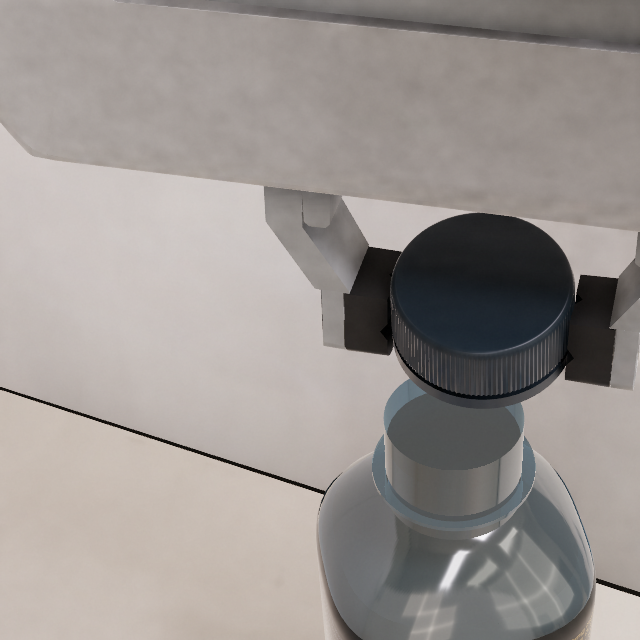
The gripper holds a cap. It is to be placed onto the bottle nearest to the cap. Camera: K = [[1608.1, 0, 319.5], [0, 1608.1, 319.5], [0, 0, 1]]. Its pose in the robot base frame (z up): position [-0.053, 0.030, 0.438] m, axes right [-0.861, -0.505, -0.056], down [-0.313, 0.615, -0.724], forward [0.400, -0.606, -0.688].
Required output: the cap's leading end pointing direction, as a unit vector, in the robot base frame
[0.06, -0.17, -0.98]

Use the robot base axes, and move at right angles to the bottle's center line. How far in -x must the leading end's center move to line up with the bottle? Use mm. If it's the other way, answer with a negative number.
-7.4

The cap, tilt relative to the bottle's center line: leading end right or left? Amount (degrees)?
1 degree right

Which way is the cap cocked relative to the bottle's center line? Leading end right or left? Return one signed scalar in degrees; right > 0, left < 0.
+1

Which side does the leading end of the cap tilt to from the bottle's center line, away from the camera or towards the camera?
Away

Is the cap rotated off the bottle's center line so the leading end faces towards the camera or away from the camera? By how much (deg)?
10 degrees away

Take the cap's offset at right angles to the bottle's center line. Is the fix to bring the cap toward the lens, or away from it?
Away from the lens, 4.0 mm.

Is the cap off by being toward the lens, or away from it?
Toward the lens, 4.0 mm.

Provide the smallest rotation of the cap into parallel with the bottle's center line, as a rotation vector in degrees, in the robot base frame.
[10, 4, 0]

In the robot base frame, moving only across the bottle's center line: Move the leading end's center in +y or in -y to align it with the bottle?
-y

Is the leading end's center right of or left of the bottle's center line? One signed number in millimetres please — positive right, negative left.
+6.3

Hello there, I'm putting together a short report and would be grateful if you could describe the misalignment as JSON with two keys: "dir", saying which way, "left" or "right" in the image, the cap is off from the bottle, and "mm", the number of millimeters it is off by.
{"dir": "right", "mm": 6.3}

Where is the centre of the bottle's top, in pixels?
x=453, y=417

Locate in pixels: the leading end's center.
x=482, y=333

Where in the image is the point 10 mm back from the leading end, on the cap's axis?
x=482, y=305

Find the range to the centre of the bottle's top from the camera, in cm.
37.5 cm

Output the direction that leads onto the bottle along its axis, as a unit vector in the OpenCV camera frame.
[0.06, 0.72, 0.69]

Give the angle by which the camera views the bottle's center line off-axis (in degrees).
43

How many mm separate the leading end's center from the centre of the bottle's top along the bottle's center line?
31.1 mm

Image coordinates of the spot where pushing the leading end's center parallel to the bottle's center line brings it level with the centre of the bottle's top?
x=480, y=430

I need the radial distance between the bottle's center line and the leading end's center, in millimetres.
7.4
